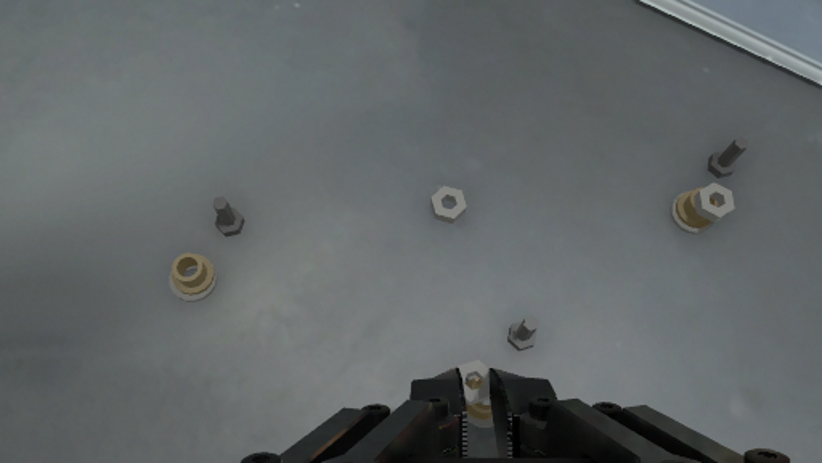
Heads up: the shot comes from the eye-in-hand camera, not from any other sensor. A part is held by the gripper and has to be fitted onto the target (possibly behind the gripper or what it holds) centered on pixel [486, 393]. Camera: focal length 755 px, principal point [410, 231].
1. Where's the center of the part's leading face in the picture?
[473, 384]

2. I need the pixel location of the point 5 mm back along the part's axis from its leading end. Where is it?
[474, 380]

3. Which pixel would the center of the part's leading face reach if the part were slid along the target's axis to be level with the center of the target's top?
[470, 388]

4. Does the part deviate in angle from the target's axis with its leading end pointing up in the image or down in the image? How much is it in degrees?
Down, 3.4°

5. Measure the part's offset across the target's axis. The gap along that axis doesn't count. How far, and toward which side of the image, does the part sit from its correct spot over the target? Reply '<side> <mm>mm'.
left 4.7mm

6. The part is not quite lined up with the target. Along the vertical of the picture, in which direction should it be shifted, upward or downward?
Downward

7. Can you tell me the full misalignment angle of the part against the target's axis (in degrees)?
5.0°
